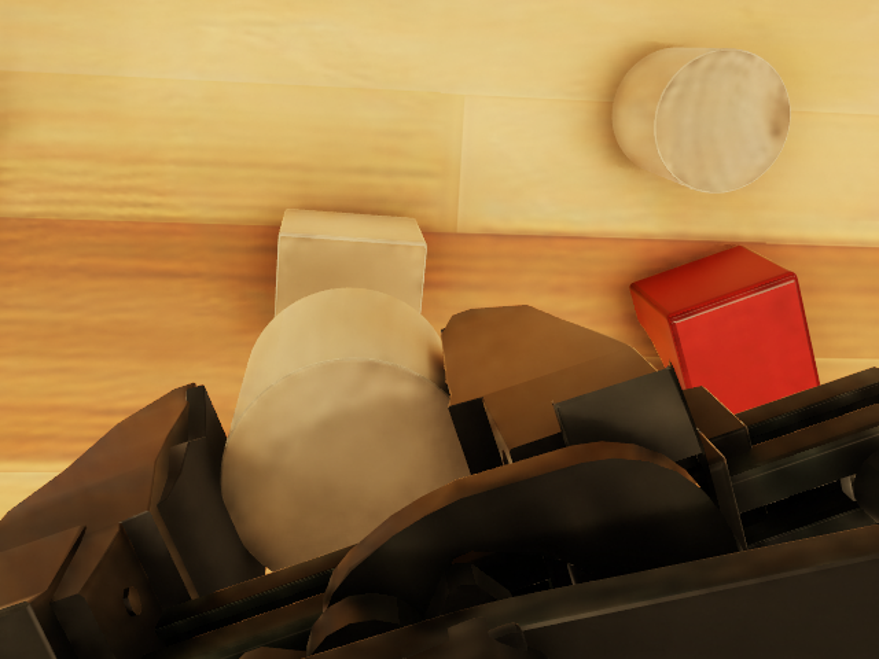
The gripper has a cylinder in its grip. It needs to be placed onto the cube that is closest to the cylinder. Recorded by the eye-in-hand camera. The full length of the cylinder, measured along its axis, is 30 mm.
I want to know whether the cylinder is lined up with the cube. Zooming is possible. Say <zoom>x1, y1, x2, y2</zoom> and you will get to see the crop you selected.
<zoom>180, 40, 680, 540</zoom>
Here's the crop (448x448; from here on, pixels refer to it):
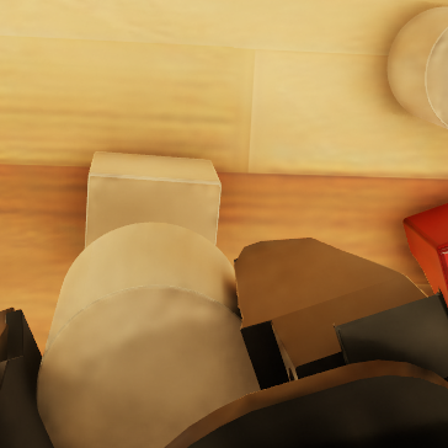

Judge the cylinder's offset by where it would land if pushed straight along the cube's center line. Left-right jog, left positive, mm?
-1 mm

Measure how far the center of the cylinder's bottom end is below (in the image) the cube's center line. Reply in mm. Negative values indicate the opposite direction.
-6

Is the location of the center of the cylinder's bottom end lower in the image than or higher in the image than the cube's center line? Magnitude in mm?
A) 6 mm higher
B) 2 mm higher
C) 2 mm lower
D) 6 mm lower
A

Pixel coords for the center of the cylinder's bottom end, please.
[152, 310]

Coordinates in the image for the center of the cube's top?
[151, 241]

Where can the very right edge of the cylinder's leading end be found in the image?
[243, 307]

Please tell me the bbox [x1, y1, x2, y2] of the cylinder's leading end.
[59, 222, 243, 393]

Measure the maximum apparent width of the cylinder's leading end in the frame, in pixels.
185

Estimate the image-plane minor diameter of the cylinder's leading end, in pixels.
171

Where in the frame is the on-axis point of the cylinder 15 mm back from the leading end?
[153, 348]

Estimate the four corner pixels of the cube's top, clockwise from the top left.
[87, 172], [222, 182], [211, 305], [81, 298]

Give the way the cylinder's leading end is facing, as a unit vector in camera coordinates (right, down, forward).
[-0.10, -0.30, 0.95]

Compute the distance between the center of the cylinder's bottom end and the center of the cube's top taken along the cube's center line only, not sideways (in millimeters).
61

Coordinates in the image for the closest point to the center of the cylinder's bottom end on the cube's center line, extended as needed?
[157, 344]

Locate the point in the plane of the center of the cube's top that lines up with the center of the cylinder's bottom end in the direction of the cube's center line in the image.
[147, 216]
